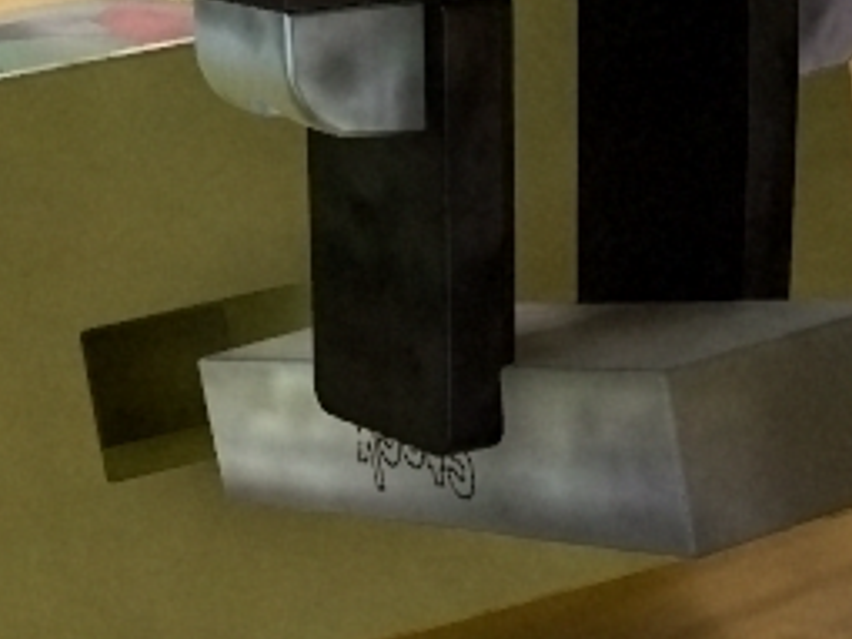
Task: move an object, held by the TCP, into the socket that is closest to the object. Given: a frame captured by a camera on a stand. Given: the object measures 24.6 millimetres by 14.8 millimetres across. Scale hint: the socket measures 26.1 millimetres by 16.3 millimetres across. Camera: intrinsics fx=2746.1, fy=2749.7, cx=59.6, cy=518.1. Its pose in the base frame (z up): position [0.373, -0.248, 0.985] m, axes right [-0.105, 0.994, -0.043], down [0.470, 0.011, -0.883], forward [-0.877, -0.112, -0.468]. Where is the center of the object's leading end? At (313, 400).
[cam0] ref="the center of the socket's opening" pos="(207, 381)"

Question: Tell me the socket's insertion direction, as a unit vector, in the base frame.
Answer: [-0.83, -0.44, -0.33]
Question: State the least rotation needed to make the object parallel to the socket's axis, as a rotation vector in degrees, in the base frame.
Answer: [1, 2, -5]
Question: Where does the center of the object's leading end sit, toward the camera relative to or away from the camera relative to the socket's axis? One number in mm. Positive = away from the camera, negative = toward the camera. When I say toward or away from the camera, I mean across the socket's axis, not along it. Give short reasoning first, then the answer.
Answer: Leading end at (313, 400), socket at (207, 381)
Gap along the axis ≈ 12.2 mm
Pushed straight in, it lands at (265, 393)
Its miss has a component of 58.7 px away from the camera
Scale that way ≈ 8.7 px/mm
Offset = 58.7 / 8.7 = 6.7 mm
So: +6.7
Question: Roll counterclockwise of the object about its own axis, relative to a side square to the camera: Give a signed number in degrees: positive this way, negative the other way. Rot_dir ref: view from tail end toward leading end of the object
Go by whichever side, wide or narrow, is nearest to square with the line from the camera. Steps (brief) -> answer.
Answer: Across its leading end, its midline runs from (299, 329) to (327, 471)
Square to the camera, that would run from (318, 327) to (309, 473)
So it's rolled about 17° counterclockwise
So: +17
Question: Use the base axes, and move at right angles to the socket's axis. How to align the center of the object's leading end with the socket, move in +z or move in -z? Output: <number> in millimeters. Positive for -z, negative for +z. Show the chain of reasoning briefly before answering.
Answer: Move down in the image ≈ -0.4 mm, along [0.43, -0.14, -0.89]
Move away from the camera ≈ -6.8 mm, along [-0.35, 0.89, -0.30]
z: -0.4 × -0.89 + -6.8 × -0.3 = 2.4 mm
So: -2.4
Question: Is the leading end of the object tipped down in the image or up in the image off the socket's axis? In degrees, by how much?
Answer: Down, 3°
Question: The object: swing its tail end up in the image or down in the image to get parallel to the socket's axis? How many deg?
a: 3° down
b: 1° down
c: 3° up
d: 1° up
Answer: a
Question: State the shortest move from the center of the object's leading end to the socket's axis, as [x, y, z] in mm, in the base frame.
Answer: [2.2, -5.9, 2.4]
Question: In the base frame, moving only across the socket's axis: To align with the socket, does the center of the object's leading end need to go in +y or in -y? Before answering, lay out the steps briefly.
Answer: Move down in the image ≈ -0.4 mm, along [0.43, -0.14, -0.89]
Move away from the camera ≈ -6.8 mm, along [-0.35, 0.89, -0.30]
y: -0.4 × -0.14 + -6.8 × 0.89 = -6.0 mm
So: -y
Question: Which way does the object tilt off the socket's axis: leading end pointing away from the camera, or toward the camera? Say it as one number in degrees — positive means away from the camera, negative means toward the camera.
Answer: -5
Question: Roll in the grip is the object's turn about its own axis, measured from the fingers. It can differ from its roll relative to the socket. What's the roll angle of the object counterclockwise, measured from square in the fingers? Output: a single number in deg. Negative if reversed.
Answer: +5
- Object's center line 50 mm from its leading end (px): (608, 416)
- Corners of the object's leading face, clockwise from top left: (194, 358), (401, 302), (428, 441), (224, 502)
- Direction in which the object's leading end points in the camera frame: [-0.42, -0.07, 0.91]
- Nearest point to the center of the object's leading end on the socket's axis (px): (254, 388)
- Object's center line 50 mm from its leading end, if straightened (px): (564, 437)
